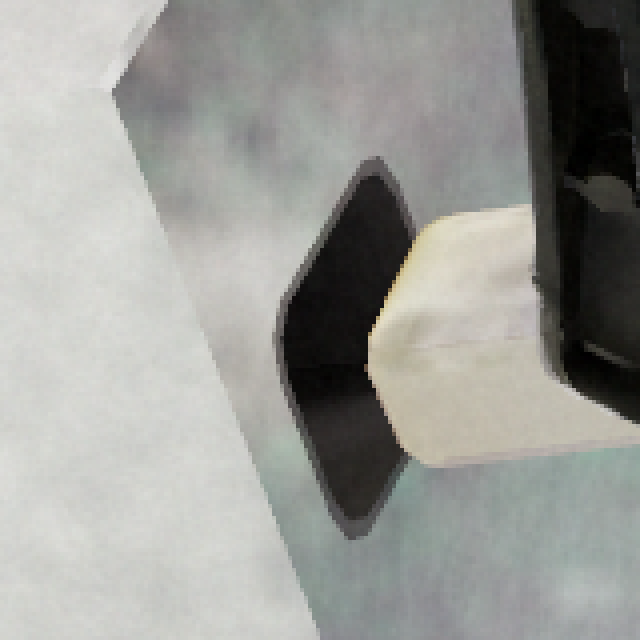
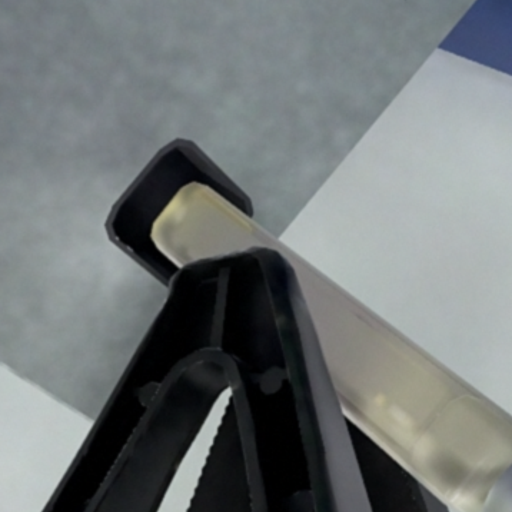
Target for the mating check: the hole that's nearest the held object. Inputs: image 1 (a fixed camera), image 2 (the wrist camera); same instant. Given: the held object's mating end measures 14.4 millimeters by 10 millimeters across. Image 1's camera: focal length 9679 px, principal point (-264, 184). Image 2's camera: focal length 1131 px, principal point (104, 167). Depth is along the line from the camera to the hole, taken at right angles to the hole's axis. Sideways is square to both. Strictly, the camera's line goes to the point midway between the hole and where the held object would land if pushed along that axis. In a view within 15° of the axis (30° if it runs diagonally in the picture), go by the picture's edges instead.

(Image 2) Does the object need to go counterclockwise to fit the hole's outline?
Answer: No
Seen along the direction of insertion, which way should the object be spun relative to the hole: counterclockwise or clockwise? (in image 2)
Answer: It should be spun clockwise.
